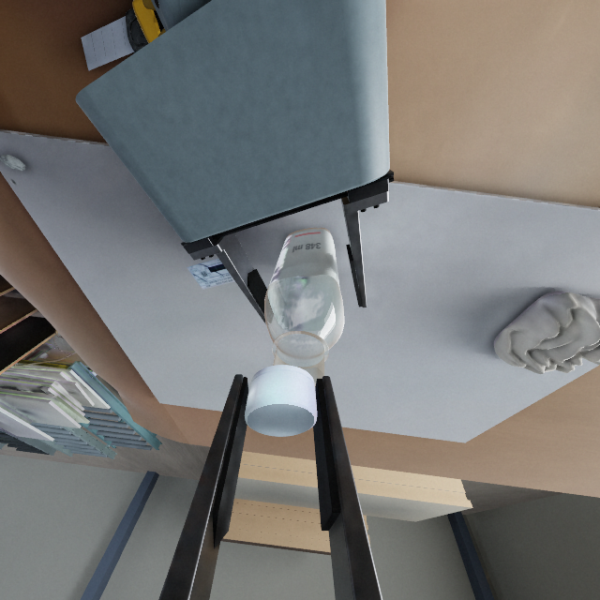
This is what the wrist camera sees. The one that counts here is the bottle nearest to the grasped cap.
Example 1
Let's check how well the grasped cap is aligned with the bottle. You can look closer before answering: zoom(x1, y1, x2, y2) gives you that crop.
zoom(220, 320, 360, 460)
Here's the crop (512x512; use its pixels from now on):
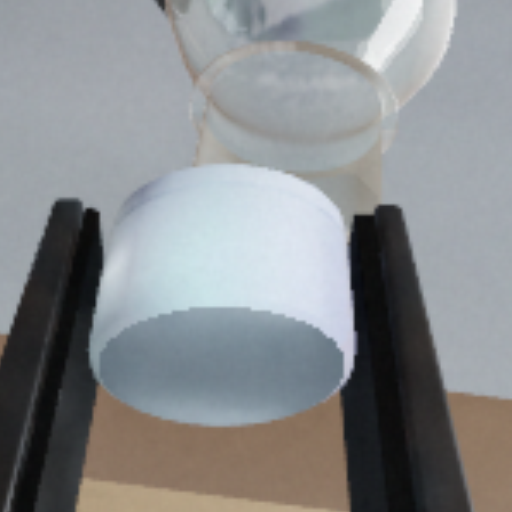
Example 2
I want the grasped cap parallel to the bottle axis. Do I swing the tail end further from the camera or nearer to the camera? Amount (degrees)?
4 degrees further
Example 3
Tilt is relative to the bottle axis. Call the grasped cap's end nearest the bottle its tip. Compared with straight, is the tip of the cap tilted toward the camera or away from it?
The tip is tilted 4° away from the camera.
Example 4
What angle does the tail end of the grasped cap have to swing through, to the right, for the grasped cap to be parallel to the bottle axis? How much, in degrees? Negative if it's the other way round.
-6
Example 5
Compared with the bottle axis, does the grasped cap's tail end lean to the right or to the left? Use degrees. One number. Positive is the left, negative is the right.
-6
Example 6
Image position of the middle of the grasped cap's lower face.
x=229, y=238
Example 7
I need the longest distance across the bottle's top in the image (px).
197
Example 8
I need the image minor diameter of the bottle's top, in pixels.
107
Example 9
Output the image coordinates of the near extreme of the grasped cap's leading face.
x=235, y=164
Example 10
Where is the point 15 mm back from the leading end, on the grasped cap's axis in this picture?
x=224, y=331
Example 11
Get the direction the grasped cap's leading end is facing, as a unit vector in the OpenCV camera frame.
[-0.02, -0.57, 0.82]
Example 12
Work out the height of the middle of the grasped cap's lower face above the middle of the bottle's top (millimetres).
6
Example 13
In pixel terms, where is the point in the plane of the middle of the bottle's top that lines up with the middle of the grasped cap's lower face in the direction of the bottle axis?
x=234, y=206
